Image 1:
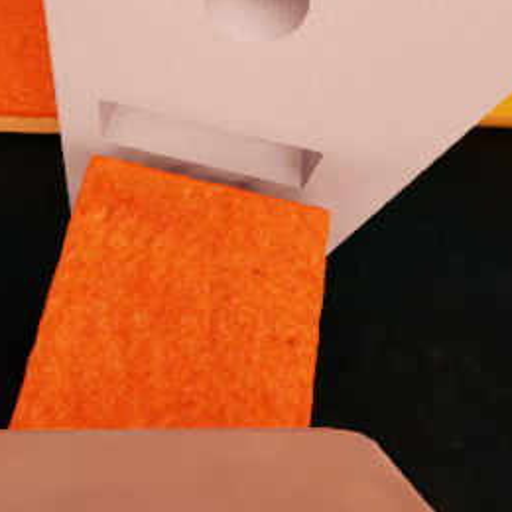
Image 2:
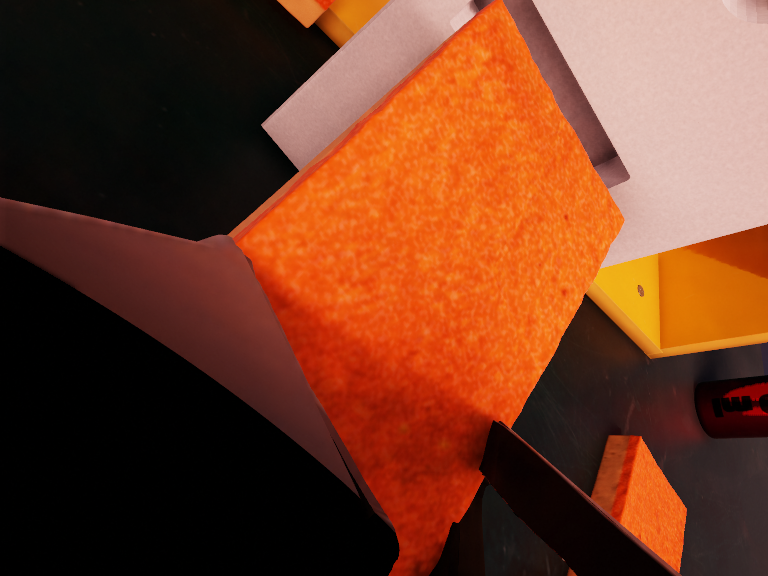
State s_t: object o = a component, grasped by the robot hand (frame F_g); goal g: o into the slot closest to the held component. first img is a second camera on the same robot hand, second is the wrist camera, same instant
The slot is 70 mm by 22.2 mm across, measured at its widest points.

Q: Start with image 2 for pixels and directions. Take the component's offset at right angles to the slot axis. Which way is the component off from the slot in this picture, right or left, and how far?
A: Right, 3.4 mm
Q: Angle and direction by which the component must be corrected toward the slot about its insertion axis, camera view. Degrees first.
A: 2° counterclockwise
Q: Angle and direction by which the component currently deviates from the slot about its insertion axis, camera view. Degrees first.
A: 2° clockwise
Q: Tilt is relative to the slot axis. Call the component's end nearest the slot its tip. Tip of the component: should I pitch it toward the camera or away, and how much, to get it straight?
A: Away, 10°
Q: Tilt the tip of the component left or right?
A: Left
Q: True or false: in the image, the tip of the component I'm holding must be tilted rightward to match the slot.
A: False
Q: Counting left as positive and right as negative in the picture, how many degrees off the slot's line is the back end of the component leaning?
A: 7°
